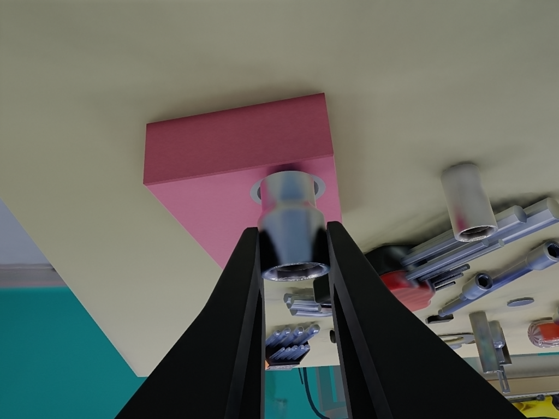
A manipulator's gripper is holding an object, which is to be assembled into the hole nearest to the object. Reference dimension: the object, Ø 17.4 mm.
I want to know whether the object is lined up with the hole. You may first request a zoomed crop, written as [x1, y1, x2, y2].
[160, 110, 410, 360]
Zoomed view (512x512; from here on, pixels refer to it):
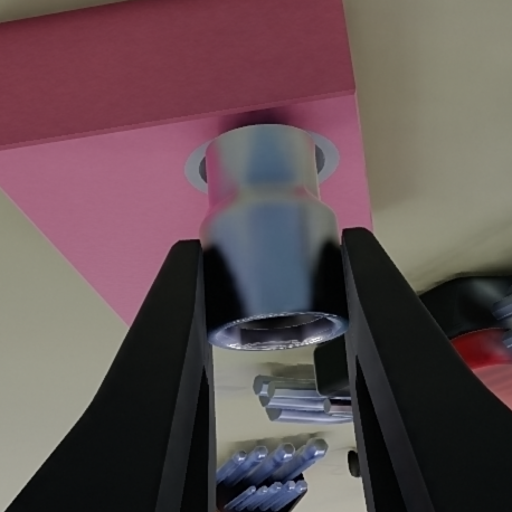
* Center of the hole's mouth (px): [262, 166]
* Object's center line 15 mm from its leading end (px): [270, 257]
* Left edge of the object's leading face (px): [205, 153]
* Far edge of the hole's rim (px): [264, 194]
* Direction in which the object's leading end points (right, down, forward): [-0.09, -0.92, 0.38]
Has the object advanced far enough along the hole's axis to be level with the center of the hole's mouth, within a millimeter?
No
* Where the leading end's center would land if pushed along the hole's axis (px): [257, 124]
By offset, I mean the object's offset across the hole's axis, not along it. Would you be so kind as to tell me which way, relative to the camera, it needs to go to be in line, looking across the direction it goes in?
Away from the camera
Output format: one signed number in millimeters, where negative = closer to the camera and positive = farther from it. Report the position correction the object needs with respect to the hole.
11.9
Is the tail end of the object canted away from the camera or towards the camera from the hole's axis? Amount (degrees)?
4° away
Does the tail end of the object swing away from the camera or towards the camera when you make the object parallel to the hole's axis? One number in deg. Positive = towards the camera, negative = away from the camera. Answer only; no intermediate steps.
4
